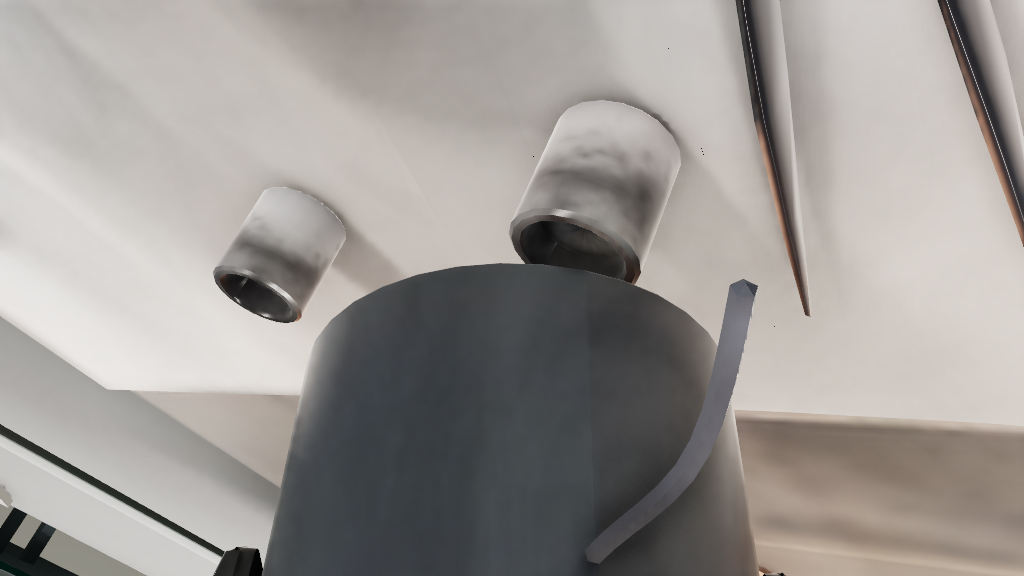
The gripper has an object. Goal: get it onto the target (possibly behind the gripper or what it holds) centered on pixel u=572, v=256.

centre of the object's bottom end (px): (516, 392)
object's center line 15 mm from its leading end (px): (513, 503)
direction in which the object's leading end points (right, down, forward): [0.03, -0.79, 0.61]
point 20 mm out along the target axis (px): (516, 390)
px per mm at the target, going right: 7.8
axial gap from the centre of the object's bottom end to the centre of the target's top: 17.1 mm
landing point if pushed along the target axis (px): (562, 283)
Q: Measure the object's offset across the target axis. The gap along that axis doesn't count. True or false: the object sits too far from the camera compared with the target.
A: True
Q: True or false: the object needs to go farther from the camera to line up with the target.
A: False
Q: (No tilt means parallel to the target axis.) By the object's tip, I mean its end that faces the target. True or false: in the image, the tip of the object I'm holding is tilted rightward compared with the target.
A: False
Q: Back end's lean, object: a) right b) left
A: a
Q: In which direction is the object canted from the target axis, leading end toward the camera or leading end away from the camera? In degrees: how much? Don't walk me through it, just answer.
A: 11 deg away
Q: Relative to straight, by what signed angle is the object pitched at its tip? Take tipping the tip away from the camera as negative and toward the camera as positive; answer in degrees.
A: -11°
